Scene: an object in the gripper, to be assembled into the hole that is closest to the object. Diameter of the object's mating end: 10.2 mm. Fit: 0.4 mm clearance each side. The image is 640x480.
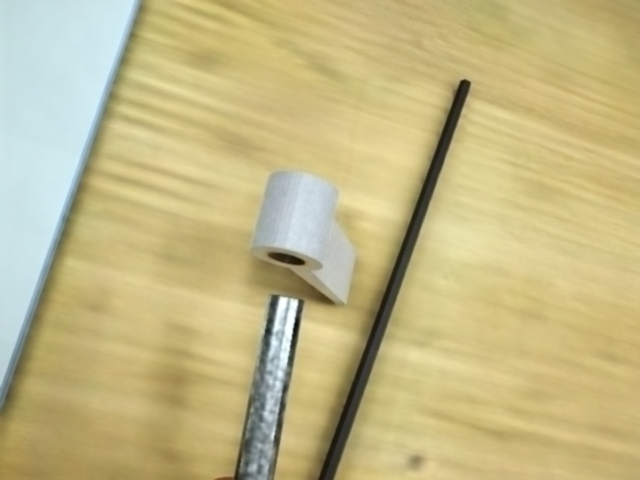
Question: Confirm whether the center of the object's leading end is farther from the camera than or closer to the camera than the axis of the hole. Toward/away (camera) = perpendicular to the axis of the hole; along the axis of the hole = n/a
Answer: Closer

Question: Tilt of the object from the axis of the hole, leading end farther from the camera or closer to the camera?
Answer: Closer

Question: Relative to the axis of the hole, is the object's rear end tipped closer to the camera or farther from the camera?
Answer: Farther

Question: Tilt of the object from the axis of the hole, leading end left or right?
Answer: Left

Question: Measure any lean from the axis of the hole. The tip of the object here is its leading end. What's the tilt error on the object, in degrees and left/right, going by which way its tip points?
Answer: 3° left
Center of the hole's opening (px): (286, 259)
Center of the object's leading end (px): (286, 297)
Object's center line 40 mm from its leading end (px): (259, 450)
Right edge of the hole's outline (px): (305, 263)
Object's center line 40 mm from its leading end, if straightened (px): (250, 452)
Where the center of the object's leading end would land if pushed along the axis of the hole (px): (295, 259)
